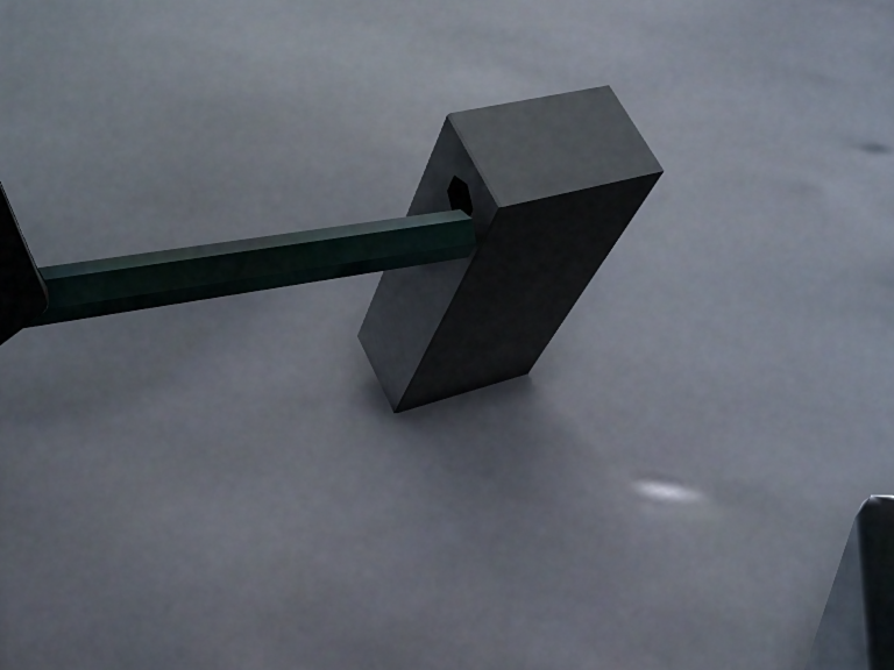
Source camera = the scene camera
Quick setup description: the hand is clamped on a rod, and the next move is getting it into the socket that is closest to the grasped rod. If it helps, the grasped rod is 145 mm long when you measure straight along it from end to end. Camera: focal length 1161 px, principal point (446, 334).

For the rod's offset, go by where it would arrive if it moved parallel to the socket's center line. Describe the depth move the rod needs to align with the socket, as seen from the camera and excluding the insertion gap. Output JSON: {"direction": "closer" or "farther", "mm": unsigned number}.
{"direction": "farther", "mm": 5}
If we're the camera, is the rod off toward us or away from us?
toward us
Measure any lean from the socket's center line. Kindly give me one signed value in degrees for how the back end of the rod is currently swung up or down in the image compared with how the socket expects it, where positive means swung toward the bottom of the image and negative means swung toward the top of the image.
-4°
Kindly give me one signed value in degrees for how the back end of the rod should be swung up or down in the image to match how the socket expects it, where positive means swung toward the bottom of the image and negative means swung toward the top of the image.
+4°
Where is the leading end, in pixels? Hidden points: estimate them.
(464, 233)
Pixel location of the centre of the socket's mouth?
(459, 200)
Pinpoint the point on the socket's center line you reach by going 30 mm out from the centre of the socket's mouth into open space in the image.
(295, 235)
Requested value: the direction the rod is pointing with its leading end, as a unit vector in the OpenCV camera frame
[0.88, -0.17, 0.44]
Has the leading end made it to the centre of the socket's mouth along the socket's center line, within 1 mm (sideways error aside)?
No
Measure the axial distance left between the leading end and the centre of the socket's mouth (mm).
3
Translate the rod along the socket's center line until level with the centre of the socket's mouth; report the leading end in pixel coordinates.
(479, 229)
